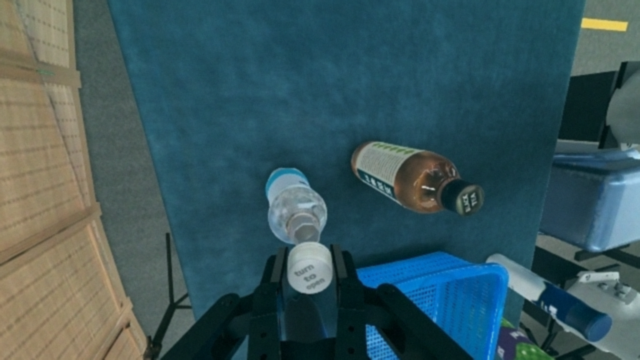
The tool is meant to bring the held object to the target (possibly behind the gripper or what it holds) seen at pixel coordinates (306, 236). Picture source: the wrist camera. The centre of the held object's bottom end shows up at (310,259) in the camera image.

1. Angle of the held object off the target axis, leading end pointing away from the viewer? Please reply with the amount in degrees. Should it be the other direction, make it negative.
-2

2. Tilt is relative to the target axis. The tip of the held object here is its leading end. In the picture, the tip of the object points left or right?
right

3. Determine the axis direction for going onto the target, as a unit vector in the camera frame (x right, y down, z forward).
[-0.24, -0.25, 0.94]

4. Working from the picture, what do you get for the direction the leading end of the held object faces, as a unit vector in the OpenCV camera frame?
[-0.04, -0.35, 0.93]

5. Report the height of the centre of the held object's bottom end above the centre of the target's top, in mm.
34.1

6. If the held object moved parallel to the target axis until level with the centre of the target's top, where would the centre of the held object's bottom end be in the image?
(301,236)

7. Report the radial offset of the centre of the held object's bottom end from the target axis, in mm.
4.3
